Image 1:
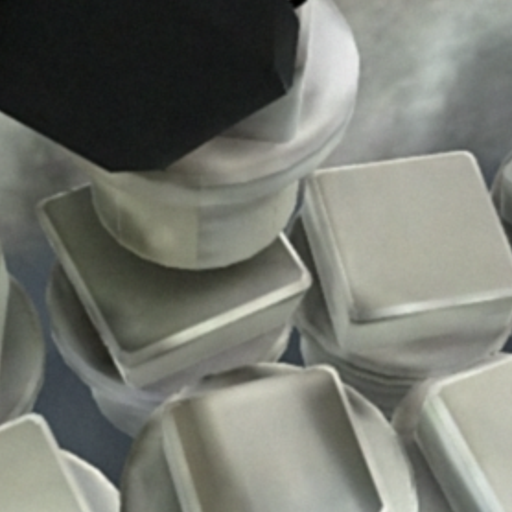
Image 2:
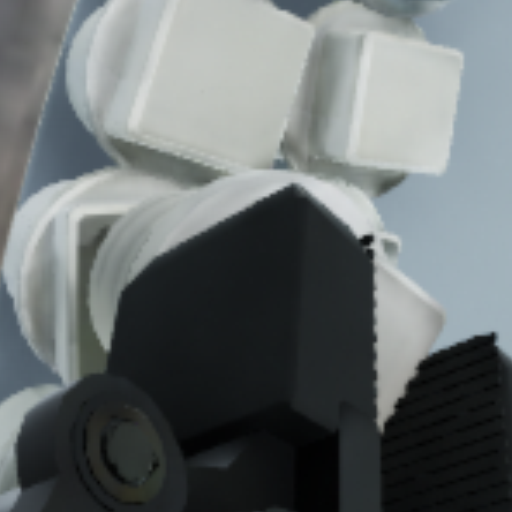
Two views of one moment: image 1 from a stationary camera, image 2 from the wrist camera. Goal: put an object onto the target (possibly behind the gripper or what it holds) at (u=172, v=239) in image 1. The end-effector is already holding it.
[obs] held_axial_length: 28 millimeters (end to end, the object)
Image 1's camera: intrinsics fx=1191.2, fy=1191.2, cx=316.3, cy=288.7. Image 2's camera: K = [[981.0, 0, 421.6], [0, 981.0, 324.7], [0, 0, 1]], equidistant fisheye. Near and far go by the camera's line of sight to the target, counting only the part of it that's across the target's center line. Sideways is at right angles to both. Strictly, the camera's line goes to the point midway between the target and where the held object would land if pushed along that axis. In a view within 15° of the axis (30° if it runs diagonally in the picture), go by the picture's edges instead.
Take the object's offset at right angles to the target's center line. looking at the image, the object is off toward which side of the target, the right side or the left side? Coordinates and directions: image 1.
the right side

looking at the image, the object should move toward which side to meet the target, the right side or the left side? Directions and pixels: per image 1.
the left side

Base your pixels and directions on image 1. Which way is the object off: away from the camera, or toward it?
away
